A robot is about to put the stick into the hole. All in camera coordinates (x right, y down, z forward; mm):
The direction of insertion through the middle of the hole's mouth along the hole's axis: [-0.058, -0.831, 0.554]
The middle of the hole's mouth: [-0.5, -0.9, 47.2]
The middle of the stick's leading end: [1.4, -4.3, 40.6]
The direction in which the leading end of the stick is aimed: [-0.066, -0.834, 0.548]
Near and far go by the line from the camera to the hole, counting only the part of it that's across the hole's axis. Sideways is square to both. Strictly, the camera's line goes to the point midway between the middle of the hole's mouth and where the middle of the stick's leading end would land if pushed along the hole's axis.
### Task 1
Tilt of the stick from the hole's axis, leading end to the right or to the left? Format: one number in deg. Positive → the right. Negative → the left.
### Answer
0
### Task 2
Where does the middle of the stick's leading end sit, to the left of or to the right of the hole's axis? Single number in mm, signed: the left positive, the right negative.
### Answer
-2
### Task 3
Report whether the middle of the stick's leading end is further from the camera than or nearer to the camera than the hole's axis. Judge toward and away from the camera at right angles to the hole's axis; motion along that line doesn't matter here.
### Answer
nearer
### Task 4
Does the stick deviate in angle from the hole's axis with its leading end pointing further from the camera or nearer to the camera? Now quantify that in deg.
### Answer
0°
